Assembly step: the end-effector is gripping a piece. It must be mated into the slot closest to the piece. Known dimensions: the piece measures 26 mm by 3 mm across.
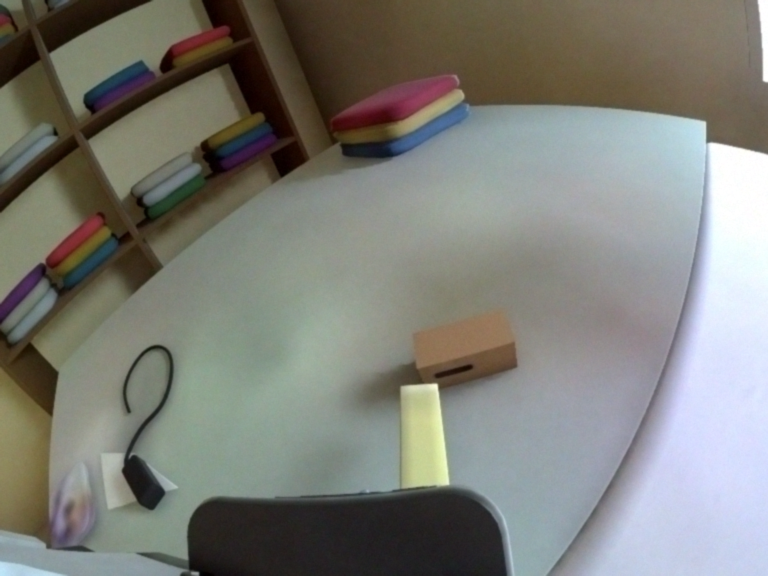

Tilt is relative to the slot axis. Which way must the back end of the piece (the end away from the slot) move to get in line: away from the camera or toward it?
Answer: Away from the camera
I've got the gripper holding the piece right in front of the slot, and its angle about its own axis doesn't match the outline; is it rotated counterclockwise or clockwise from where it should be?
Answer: It's rotated 13° clockwise from where it should be.
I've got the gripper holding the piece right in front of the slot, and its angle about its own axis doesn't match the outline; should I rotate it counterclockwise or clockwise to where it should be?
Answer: Rotate it 13° counterclockwise.
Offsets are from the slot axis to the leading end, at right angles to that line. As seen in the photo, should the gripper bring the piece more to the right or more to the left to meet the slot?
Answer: It should bring it more to the right.
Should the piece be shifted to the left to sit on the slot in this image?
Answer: No
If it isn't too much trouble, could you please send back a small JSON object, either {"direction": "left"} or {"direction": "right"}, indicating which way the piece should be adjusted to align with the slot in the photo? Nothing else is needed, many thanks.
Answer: {"direction": "right"}
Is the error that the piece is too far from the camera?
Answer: No
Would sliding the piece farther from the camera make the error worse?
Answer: No
